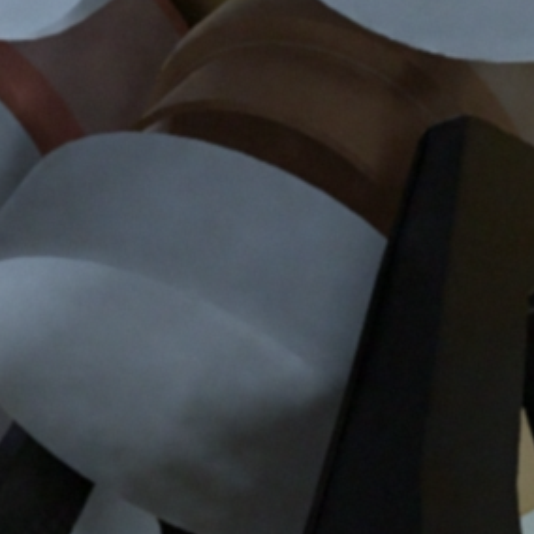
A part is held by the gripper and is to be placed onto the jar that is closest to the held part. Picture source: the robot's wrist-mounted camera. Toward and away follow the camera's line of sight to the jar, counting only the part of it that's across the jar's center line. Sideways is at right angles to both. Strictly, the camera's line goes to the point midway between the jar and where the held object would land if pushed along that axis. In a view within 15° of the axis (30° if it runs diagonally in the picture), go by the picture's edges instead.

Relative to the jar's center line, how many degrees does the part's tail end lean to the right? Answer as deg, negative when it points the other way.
9
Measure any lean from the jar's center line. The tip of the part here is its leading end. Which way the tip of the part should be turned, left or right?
It should be turned to the right.
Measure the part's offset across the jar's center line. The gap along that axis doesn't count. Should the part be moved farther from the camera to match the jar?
Yes
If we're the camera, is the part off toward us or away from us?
toward us
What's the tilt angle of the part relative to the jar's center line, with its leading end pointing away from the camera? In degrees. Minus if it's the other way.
-7
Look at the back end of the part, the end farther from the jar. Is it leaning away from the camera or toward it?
Away
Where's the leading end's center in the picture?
[232, 305]
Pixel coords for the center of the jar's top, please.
[263, 272]
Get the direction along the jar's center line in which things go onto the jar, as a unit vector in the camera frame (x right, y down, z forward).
[0.46, -0.51, 0.73]
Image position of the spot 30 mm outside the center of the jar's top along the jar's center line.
[97, 486]
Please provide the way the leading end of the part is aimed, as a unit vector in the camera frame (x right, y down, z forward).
[0.38, -0.67, 0.64]
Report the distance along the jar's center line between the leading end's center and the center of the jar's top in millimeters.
8 mm
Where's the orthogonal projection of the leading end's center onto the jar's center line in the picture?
[228, 318]
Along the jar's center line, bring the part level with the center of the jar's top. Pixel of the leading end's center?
[268, 259]
